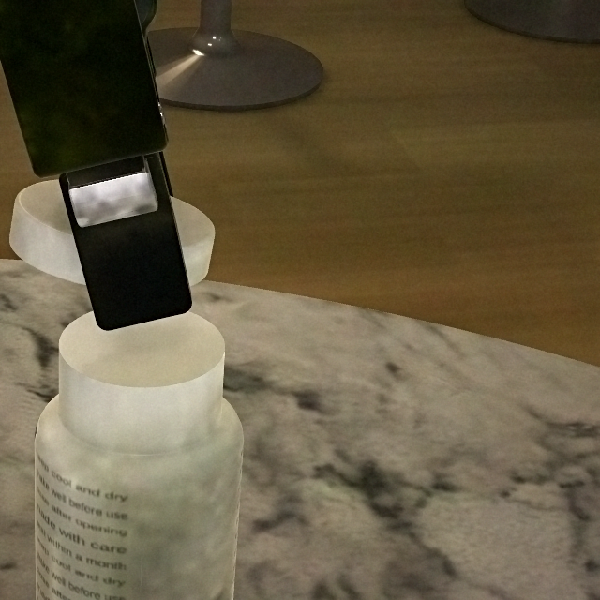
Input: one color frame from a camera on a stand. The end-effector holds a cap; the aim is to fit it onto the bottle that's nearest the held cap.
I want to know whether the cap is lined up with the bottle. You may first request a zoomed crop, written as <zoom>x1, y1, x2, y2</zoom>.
<zoom>0, 170, 370, 540</zoom>
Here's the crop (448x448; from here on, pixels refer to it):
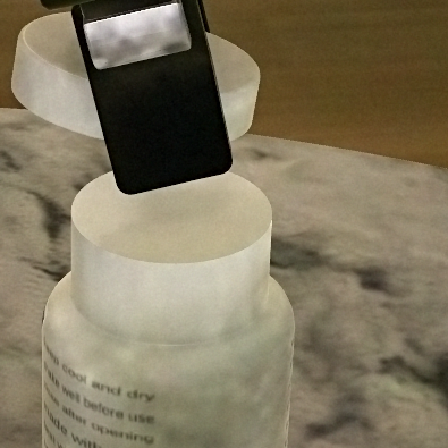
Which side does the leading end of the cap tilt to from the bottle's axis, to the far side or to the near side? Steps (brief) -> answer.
If it were straight, the cap would be seen about 63° from end-on
It's seen about 70° from end-on
Its rear end leans 70 - 63 = 7° to the far side, so its leading end points to the near side
Answer: Near side
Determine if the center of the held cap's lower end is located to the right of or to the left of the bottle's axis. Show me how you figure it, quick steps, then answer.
Leading end at (132, 102), bottle at (172, 209)
Gap along the axis ≈ 27.8 mm
Pushed straight on, it lands at (131, 225)
Its miss has a component of 41.0 px left
Scale that way ≈ 4.98 px/mm
Offset = 41.0 / 4.98 = 8.2 mm
Answer: Left
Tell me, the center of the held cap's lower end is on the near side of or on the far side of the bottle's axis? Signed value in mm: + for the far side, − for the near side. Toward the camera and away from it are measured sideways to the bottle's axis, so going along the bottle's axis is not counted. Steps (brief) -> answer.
Leading end at (132, 102), bottle at (172, 209)
Gap along the axis ≈ 27.8 mm
Pushed straight on, it lands at (131, 225)
Its miss has a component of 16.4 px to the near side
Scale that way ≈ 2.5 px/mm
Offset = 16.4 / 2.5 = 6.6 mm
Answer: -6.6
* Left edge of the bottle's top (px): (70, 208)
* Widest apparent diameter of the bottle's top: 202 px
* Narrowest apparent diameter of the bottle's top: 101 px
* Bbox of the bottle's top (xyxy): [70, 161, 272, 262]
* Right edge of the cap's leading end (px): (252, 120)
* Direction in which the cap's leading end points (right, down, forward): [-0.19, 0.92, 0.35]
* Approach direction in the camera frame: [-0.07, 0.88, 0.47]
